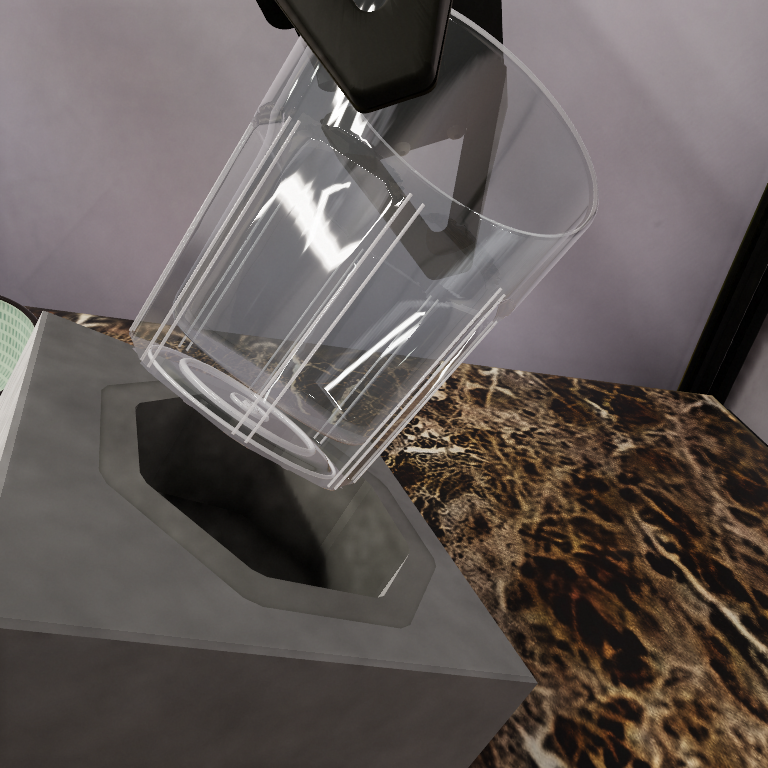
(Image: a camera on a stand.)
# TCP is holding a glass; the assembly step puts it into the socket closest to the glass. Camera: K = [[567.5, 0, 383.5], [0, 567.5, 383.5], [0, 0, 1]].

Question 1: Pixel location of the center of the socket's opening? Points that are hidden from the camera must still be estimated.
x=281, y=481
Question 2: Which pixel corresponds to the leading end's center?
x=245, y=412
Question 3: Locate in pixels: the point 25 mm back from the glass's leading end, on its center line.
x=304, y=333
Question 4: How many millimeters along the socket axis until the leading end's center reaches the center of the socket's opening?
8.4 mm
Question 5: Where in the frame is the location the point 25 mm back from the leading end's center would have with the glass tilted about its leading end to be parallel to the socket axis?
x=295, y=330
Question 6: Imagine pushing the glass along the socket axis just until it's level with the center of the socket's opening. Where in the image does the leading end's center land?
x=229, y=439
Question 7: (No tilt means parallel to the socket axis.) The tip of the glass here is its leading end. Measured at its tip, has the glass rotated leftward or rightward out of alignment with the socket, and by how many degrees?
Leftward, 4°
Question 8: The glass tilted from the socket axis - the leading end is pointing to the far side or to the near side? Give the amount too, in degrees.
11° to the near side
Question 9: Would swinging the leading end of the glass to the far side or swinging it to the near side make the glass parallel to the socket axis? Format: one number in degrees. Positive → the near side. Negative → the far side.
-11
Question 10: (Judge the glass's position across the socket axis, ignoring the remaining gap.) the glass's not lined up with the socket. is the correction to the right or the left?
to the right
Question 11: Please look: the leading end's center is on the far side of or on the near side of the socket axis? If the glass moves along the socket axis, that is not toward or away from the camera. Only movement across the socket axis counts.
far side
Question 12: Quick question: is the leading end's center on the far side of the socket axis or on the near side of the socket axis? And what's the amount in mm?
6.0 mm to the far side
